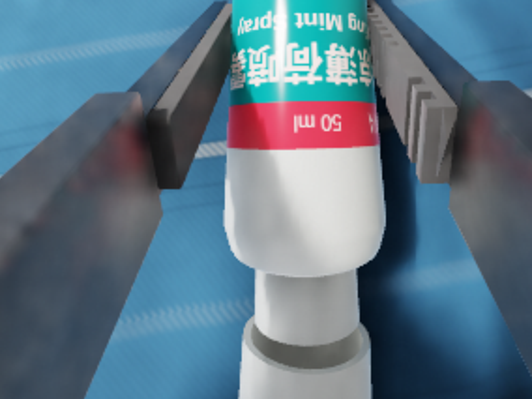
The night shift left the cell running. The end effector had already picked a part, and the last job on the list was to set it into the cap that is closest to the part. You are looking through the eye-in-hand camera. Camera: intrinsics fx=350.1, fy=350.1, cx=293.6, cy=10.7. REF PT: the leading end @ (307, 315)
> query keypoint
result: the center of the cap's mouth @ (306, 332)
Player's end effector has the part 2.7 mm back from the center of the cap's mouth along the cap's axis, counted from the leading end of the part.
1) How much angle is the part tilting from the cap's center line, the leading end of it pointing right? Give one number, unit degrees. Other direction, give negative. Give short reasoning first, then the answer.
Leading end at (307, 315)
50 mm back along its center line: (300, 64)
If it were straight, that would be at (311, 64)
The difference has a component of 11.0 px left
At about 4.1 px/mm, that's 11.0 / 4.1 = 2.7 mm
Its back end leans asin(2.7 / 50) = 3° that way, so its leading end points right
Answer: 3

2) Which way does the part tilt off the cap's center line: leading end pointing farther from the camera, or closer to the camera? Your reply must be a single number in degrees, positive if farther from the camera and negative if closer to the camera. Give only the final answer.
0
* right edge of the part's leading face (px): (358, 315)
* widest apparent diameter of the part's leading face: 104 px
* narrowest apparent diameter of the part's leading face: 53 px
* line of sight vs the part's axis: 67°
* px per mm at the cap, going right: 5.1
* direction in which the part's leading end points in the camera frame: [0.02, 0.95, -0.32]
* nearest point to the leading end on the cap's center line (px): (306, 315)
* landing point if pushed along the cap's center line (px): (306, 332)
